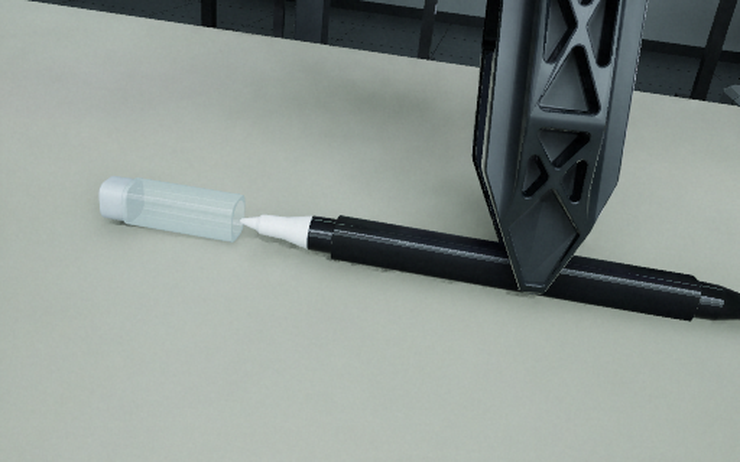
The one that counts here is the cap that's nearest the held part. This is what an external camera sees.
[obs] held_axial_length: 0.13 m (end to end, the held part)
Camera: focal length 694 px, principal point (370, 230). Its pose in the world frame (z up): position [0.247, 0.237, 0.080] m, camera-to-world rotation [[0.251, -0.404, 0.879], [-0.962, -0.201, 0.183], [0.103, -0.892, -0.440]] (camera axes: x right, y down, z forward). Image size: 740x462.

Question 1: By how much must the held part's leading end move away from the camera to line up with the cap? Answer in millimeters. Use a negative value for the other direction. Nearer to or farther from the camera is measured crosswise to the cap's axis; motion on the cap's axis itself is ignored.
0
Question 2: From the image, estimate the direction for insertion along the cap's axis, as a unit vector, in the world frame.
[-0.10, 0.99, 0.01]
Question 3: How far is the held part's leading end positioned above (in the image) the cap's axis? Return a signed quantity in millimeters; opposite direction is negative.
0
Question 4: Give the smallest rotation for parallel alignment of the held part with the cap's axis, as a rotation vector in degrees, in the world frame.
[-1, 0, -1]
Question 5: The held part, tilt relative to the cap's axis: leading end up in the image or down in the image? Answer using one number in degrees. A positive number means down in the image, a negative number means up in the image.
0
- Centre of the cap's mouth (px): (238, 218)
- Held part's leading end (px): (239, 220)
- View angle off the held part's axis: 75 deg
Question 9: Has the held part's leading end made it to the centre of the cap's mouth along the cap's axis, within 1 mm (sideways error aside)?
Yes
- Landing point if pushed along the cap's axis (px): (238, 220)
